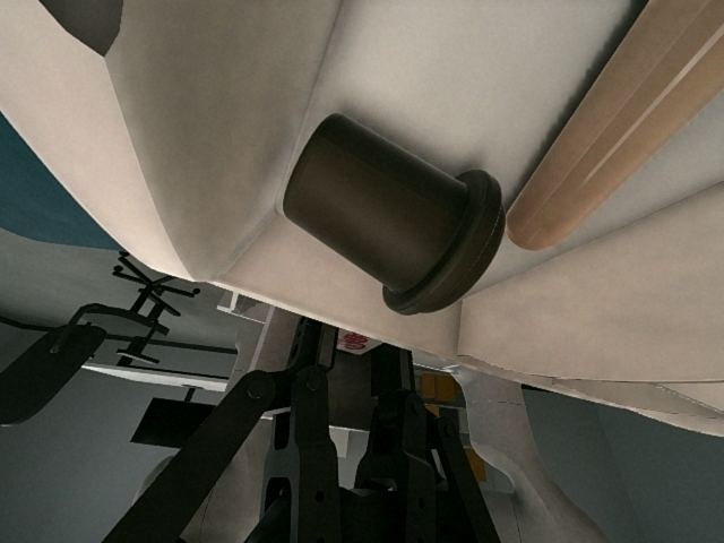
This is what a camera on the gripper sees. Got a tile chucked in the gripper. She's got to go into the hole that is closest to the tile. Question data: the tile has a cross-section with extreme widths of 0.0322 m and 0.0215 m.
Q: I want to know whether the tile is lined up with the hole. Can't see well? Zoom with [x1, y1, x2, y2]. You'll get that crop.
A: [260, 270, 380, 390]
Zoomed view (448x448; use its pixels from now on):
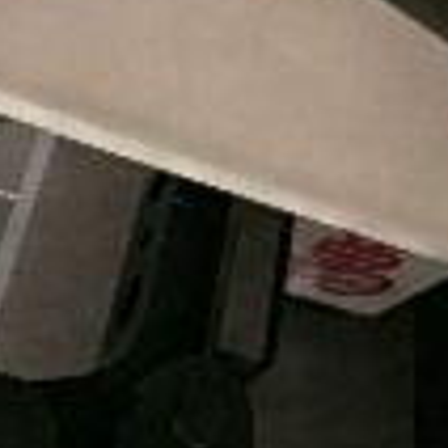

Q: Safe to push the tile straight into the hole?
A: No. Tilt the tile's tail end 5 degrees left and 5 degrees down in the image, pivoting on its leading end. Shift the tile 1 mm up in the image. Then guide it straight in.
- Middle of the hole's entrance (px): x=293, y=226
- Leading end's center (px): x=293, y=229
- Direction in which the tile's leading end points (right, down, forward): [-0.54, 0.51, 0.67]
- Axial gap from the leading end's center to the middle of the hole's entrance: 2 mm
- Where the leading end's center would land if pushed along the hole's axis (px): x=287, y=233
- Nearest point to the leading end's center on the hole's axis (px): x=298, y=222
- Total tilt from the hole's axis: 7 degrees
